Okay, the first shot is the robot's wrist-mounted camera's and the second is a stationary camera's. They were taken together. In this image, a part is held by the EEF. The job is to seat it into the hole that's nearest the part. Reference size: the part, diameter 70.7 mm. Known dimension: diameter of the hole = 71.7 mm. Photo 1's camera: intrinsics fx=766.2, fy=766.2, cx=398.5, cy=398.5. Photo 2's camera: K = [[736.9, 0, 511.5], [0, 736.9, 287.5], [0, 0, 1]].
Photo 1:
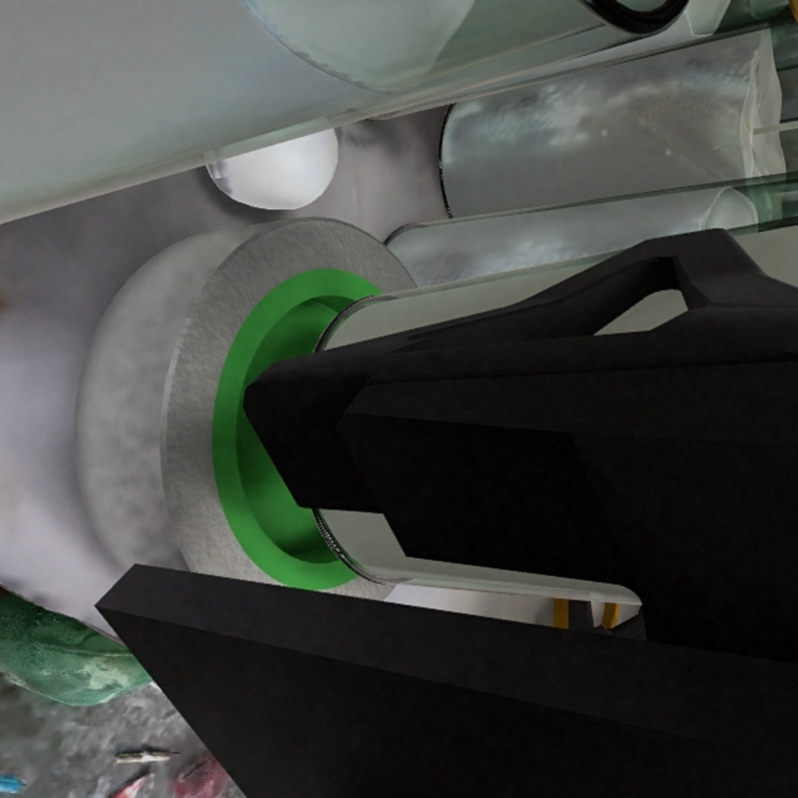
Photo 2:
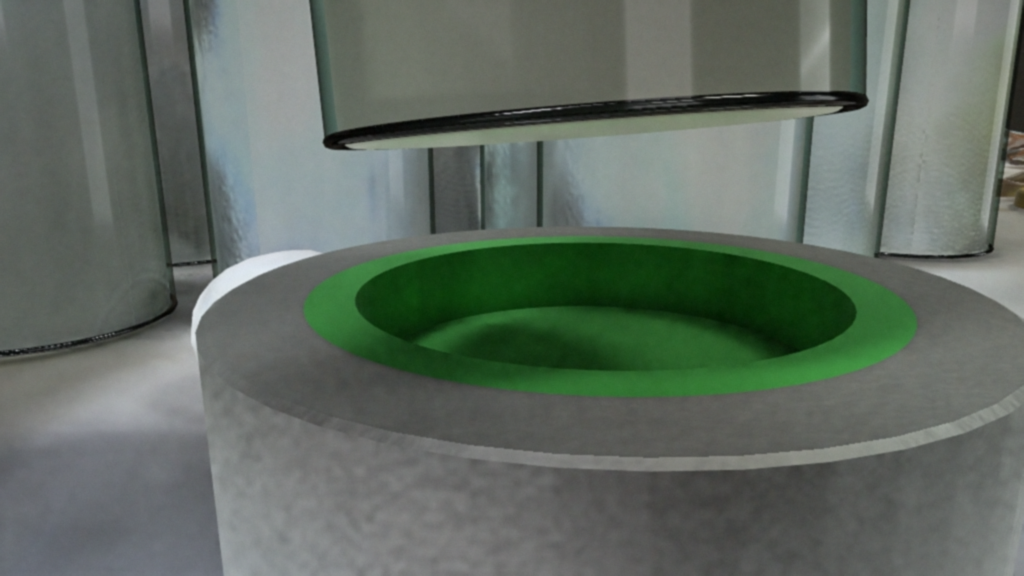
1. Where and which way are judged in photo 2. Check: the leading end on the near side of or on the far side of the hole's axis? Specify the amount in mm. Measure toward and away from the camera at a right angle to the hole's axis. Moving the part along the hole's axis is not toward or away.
near side, 4.3 mm

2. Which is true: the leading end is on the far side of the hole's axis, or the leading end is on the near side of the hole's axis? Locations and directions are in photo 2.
near side

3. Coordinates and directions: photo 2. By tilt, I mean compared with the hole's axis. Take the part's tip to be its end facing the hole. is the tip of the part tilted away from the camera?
no

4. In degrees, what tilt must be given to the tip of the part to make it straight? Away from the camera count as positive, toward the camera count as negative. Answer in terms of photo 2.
+4°

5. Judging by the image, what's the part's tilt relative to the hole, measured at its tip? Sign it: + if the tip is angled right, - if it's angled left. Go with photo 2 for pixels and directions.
4°

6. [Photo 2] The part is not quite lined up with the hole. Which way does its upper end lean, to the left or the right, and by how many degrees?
To the left, 4°

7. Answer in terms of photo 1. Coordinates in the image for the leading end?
(395, 438)

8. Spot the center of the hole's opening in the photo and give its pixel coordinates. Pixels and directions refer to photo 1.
(337, 429)

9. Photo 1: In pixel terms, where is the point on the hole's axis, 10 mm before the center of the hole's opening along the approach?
(366, 431)

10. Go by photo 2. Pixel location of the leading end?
(585, 132)

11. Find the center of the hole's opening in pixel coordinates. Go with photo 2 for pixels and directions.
(596, 286)

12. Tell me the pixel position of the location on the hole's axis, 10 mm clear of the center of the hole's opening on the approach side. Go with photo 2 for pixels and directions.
(598, 221)

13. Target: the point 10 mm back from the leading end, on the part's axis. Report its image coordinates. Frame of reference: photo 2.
(581, 58)

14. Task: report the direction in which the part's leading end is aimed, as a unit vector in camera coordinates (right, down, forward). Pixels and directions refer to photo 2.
[0.07, 0.98, 0.17]

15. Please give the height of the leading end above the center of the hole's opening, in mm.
23.1 mm

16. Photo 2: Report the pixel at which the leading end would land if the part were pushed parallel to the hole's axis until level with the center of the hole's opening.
(582, 293)

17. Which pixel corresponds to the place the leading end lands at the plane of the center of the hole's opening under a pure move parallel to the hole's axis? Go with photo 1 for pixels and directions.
(325, 433)

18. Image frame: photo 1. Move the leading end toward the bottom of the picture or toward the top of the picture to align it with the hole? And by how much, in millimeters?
up, 1.2 mm

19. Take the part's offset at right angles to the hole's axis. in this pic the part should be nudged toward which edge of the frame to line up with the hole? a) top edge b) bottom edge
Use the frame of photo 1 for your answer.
a
